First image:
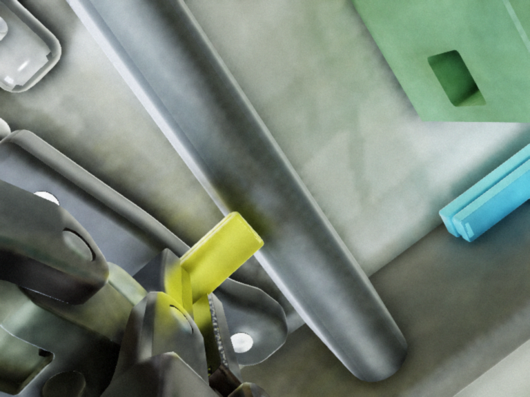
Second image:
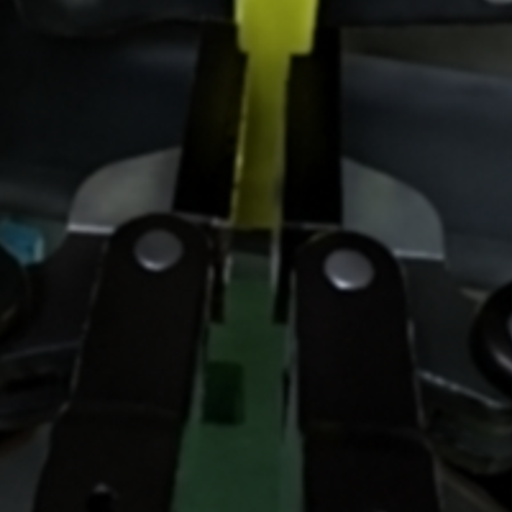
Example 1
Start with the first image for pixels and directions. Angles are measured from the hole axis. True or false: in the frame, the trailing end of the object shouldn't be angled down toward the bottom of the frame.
True
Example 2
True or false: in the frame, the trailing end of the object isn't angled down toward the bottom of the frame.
False
